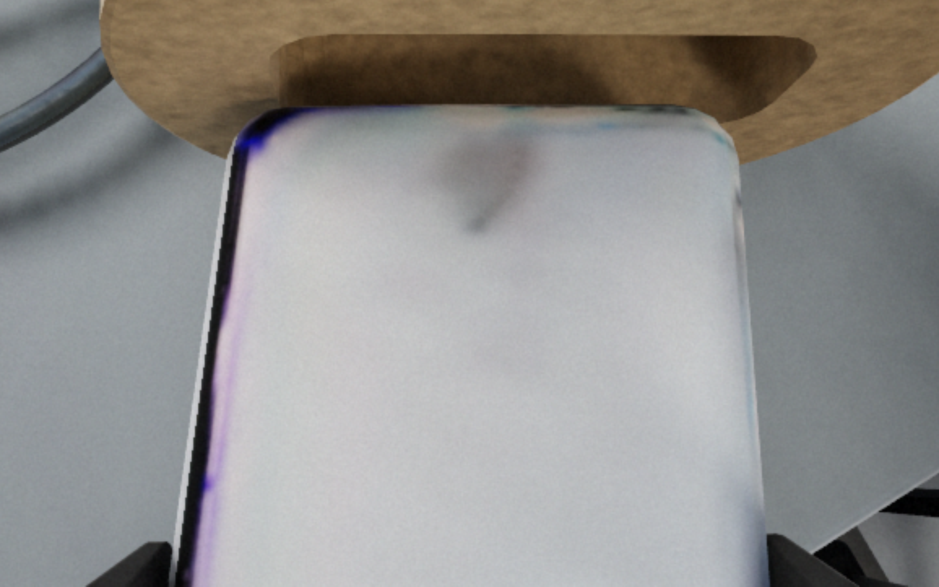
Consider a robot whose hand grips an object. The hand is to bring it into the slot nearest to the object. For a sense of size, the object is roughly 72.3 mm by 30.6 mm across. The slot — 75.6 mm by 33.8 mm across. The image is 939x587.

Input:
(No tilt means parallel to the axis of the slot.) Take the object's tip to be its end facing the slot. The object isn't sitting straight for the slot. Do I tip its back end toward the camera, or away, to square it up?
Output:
Away
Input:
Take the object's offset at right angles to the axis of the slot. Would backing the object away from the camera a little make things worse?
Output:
Yes
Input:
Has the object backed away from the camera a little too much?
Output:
Yes
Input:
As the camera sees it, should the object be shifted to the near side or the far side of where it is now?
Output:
the near side
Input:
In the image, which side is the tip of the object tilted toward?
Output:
Right
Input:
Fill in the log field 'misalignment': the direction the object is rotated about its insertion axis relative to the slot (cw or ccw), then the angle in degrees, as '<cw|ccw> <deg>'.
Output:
ccw 9
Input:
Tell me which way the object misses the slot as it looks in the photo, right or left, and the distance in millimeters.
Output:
Left, 8.7 millimeters
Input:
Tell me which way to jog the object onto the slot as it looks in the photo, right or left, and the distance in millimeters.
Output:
Right, 8.7 millimeters
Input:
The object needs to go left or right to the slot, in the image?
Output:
Right
